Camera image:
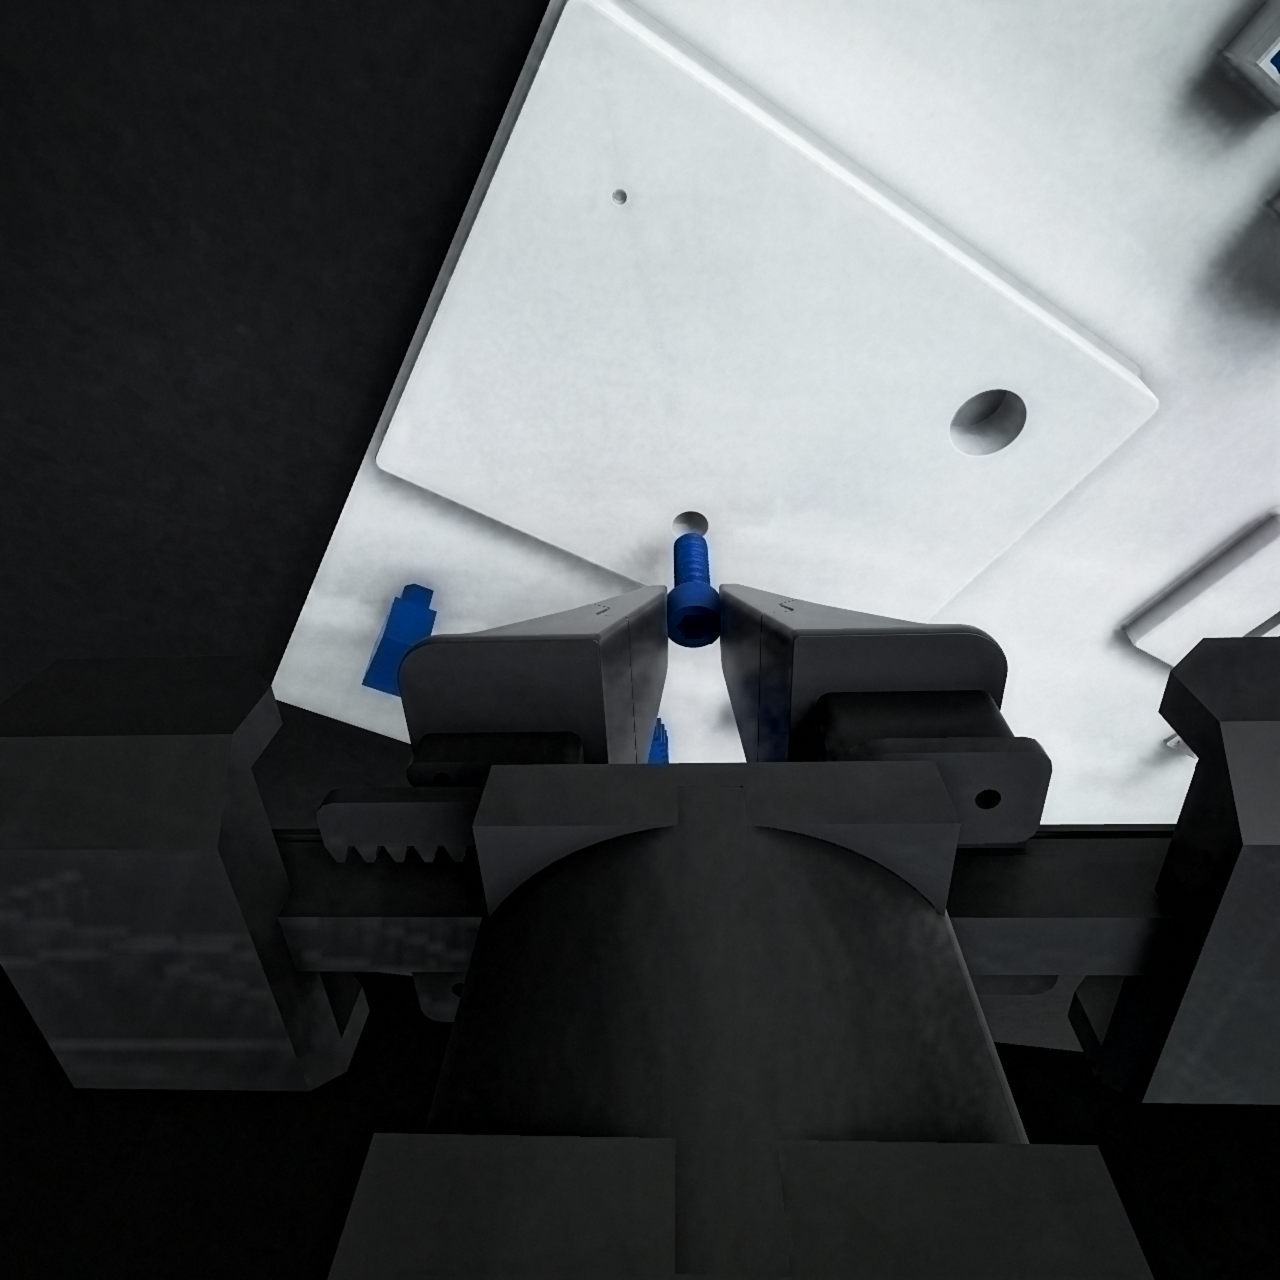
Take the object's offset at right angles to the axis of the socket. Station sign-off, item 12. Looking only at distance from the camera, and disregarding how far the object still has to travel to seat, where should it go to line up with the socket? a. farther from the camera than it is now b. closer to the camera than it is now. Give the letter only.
a
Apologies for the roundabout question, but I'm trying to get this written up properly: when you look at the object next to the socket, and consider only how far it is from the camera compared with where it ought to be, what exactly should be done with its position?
Move it farther from the camera
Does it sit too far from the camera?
No.
